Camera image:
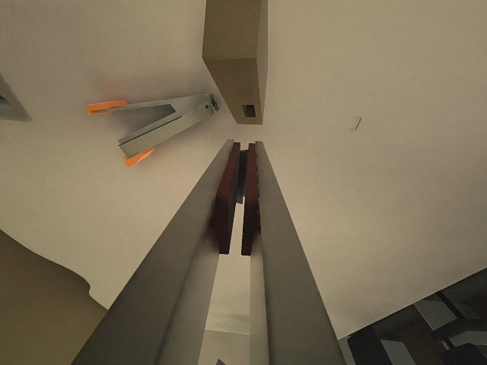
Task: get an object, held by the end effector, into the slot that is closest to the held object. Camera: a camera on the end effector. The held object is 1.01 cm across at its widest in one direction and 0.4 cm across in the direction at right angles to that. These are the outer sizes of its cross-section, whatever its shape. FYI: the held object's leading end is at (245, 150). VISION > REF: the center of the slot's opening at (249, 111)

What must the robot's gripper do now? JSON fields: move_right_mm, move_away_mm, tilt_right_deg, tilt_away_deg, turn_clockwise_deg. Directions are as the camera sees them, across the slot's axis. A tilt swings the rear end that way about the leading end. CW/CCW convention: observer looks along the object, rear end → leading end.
{"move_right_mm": 0.3, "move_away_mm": -4.2, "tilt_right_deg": -1, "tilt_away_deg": -16, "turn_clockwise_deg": 8}

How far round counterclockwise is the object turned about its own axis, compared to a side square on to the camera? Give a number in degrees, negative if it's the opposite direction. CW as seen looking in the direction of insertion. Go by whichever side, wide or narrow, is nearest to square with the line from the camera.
18

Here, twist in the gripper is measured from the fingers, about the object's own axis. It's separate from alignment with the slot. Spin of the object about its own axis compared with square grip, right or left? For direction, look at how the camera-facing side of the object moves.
Left
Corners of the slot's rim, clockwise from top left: (241, 104), (253, 104), (256, 117), (245, 117)
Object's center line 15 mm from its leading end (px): (243, 180)
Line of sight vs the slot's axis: 65°
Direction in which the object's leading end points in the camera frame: [0.06, -0.95, -0.29]
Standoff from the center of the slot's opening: 16.6 mm
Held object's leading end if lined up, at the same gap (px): (246, 148)
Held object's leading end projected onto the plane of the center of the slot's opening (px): (248, 115)
